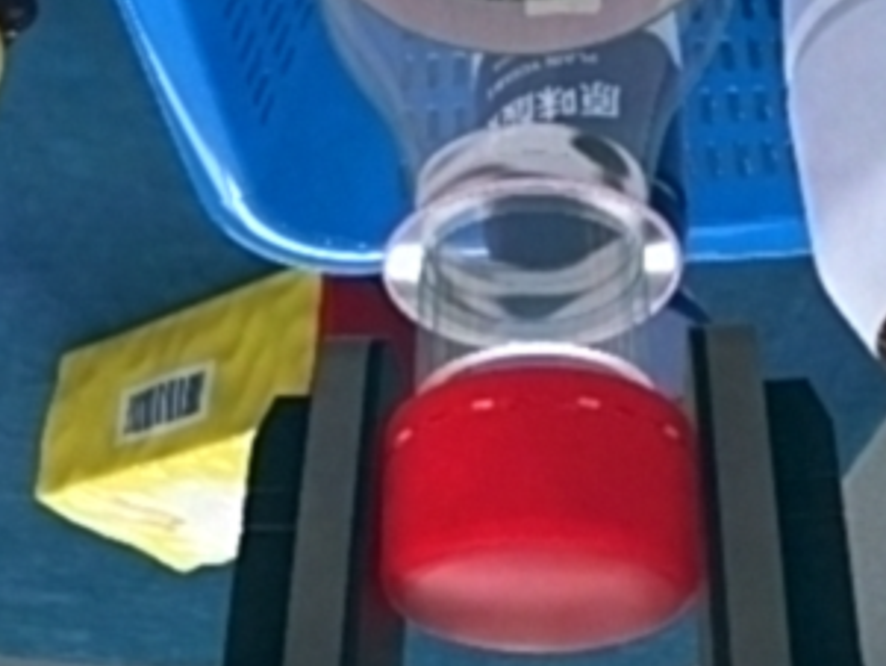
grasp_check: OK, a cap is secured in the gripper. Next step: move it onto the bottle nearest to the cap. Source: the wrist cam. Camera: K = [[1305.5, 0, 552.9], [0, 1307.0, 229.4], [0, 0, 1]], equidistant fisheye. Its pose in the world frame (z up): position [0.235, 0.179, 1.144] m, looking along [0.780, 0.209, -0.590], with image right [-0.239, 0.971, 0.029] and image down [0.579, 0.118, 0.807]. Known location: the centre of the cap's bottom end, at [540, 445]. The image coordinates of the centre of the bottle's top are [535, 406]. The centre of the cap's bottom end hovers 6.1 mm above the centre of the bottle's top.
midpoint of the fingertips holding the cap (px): [542, 427]
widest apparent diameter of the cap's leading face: 307 px
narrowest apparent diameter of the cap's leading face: 148 px
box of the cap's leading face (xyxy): [386, 363, 693, 512]
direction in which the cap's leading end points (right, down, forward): [-0.01, -0.79, 0.62]
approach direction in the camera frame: [-0.03, -0.81, 0.59]
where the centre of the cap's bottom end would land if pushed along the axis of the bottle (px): [538, 391]
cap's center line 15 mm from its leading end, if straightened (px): [543, 587]
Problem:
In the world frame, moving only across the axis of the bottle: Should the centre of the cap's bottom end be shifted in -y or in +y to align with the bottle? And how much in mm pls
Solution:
+y, 0.4 mm
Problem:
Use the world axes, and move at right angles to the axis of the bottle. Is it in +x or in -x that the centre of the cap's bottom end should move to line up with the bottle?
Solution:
+x
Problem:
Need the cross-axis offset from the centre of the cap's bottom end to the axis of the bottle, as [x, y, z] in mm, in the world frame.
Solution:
[3.0, 0.4, 0.0]
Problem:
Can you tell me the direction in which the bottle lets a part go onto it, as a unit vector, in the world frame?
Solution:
[0.00, 0.00, -1.00]
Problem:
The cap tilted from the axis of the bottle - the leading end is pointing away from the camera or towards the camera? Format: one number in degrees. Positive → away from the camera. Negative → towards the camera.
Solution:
+2
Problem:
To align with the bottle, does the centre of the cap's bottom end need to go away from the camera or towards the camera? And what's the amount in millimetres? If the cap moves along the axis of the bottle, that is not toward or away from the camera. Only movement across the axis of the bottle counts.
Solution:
away, 3.0 mm
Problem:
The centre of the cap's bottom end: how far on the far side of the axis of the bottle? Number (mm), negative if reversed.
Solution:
-3.0
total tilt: 2°
